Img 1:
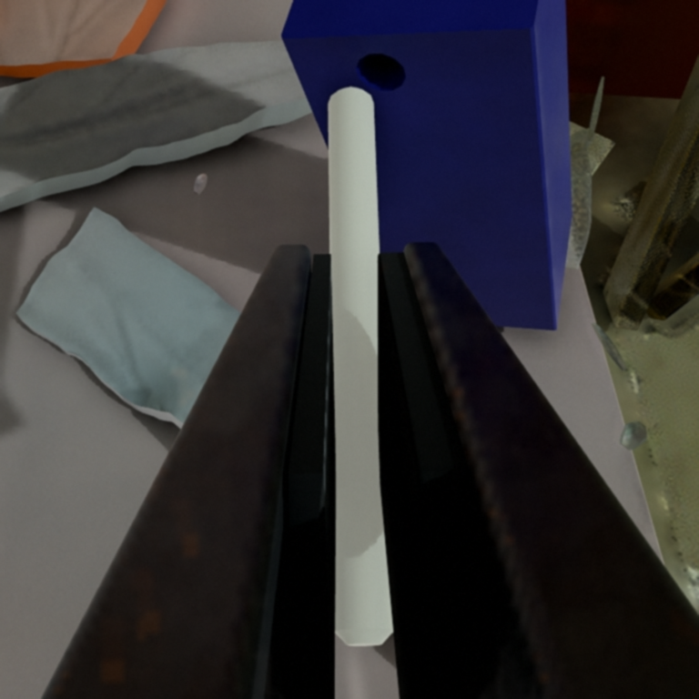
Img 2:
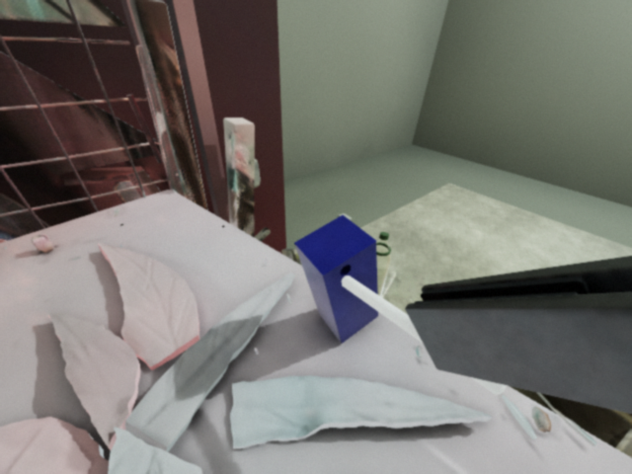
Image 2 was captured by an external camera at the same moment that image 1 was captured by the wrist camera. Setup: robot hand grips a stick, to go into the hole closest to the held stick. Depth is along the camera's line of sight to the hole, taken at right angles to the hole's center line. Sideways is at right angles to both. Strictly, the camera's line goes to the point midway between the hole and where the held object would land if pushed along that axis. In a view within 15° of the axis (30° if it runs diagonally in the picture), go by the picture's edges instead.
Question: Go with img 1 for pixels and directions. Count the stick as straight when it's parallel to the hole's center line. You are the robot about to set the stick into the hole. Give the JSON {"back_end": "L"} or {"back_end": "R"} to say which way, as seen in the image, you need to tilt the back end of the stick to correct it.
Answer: {"back_end": "L"}

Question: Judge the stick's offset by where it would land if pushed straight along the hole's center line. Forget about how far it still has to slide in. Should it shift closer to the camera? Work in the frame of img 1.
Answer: Yes

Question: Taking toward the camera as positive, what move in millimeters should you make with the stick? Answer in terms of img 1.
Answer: 2.7 mm

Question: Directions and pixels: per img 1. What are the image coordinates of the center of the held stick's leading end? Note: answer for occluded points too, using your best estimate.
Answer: [350, 95]

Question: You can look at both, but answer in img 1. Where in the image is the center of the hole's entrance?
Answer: [380, 72]

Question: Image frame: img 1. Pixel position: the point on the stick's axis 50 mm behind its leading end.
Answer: [358, 399]

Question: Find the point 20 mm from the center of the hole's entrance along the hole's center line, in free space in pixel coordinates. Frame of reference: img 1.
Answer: [352, 177]

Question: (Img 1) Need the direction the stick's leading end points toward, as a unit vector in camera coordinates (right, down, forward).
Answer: [-0.02, -0.91, 0.40]

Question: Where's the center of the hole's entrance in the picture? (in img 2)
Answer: [345, 270]

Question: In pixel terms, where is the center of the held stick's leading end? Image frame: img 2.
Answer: [343, 279]

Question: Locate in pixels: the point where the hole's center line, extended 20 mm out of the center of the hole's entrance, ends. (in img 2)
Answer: [369, 293]

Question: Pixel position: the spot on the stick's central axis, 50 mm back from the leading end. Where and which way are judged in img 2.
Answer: [429, 338]

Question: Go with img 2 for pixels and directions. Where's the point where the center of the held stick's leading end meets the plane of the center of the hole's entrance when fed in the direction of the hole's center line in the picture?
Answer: [339, 275]

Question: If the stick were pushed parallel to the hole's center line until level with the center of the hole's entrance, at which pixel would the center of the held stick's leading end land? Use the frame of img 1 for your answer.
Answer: [355, 77]
